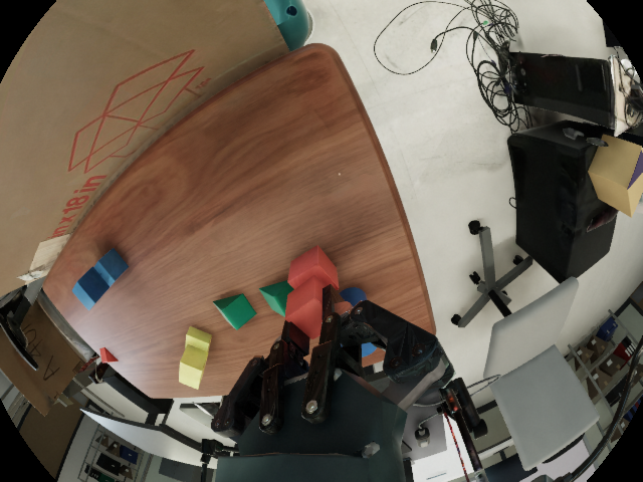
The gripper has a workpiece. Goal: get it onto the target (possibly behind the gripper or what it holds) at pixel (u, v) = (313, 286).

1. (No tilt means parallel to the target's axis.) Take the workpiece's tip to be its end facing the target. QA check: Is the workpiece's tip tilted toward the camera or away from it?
The tip is tilted 3° away from the camera.
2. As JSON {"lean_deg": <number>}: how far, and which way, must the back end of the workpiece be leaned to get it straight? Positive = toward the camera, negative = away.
{"lean_deg": -3}
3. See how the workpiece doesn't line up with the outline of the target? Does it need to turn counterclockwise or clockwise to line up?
clockwise
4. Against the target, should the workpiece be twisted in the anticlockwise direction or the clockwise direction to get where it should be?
clockwise
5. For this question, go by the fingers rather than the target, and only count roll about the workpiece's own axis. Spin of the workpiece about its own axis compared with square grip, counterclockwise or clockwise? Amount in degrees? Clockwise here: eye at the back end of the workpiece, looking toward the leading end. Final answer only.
counterclockwise, 5°
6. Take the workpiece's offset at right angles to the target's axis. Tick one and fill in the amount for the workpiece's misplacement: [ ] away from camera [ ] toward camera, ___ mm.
Away from camera, 7.9 mm
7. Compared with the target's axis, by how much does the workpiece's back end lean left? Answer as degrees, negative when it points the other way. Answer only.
-2
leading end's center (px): (313, 295)
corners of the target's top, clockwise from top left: (286, 282), (317, 263), (339, 289), (309, 305)
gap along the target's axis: 2.3 mm
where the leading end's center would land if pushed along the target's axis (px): (313, 293)
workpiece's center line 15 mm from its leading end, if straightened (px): (313, 308)
